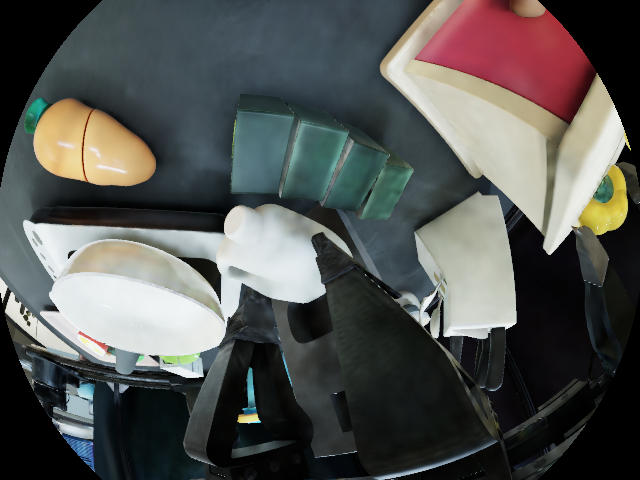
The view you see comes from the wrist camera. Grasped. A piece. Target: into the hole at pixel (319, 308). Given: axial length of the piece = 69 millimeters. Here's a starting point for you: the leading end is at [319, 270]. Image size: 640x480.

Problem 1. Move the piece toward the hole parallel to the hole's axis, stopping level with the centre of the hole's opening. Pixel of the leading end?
[323, 272]

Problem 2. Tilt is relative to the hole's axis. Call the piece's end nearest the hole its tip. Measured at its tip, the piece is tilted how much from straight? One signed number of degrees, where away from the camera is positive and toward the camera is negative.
+9°

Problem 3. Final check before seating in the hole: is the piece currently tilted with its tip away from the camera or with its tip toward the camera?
It is tilted with its tip 9° away from the camera.

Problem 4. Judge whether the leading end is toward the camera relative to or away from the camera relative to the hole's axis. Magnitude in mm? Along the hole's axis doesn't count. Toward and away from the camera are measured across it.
away, 8.2 mm

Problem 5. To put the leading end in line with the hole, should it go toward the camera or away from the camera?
toward

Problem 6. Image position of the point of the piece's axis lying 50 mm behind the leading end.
[258, 246]

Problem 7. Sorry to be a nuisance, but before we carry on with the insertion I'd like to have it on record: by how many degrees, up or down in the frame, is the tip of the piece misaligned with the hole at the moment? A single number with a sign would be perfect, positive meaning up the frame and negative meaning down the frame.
+6°

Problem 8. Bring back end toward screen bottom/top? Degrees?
Toward screen top, 6°

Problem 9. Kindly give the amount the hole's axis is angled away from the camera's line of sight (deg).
36 deg

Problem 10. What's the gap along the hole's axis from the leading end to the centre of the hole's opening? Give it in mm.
3.4 mm
